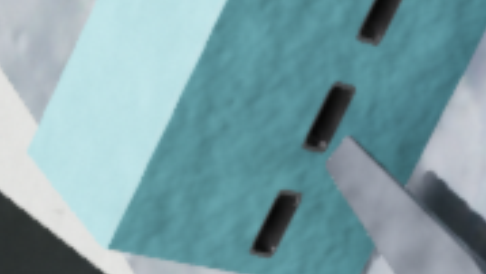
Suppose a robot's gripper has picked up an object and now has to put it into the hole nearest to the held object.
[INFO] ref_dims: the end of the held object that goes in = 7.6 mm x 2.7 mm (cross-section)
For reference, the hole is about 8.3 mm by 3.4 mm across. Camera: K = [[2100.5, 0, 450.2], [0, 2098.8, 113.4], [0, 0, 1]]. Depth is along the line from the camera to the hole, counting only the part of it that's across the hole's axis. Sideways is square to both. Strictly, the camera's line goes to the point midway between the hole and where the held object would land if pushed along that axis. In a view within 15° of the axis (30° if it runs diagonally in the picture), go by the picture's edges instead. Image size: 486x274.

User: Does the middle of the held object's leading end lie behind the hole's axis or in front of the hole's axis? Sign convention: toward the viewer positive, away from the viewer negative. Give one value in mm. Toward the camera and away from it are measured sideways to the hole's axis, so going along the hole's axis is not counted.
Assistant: -2.1
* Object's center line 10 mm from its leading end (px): [374, 194]
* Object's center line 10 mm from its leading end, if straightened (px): [378, 190]
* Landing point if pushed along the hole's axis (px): [326, 139]
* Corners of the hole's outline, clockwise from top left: [333, 85], [354, 91], [325, 149], [303, 144]
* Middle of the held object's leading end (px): [337, 150]
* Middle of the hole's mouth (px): [329, 117]
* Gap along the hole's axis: 2.9 mm
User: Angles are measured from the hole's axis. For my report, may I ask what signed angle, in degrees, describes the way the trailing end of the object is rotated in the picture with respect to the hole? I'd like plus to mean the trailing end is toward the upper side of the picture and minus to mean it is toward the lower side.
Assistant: -3.6°
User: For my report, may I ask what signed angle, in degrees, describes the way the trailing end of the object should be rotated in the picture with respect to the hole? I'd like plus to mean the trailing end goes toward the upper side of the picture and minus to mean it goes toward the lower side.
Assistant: +3.6°
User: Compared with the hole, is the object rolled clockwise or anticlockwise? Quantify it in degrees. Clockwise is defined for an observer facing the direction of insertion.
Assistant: 12.5 degrees clockwise
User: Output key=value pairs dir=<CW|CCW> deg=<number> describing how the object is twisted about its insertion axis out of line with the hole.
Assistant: dir=CW deg=12.5
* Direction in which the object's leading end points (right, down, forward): [-0.48, -0.51, 0.71]
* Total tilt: 3.6 degrees
